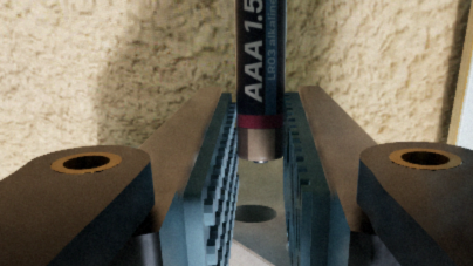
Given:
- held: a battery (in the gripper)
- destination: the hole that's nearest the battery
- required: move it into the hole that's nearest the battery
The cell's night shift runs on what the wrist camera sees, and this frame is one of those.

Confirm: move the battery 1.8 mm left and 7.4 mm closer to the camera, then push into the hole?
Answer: No. That move goes the wrong way. Swing the battery's tail end 4° closer to the camera, pivoting on its leading end. Move the battery 1.8 mm left and 7.4 mm farther from the camera. Then push it straight in.
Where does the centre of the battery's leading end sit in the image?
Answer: (260, 162)
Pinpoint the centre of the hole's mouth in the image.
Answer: (251, 213)
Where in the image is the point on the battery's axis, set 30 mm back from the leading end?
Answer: (260, 11)
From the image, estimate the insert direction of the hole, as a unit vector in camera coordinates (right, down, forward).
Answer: [-0.01, 0.90, 0.43]
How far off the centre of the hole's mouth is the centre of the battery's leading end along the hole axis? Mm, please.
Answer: 14.8 mm
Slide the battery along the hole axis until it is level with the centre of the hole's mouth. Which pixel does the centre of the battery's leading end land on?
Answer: (259, 224)
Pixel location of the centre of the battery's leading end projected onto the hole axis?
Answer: (252, 153)
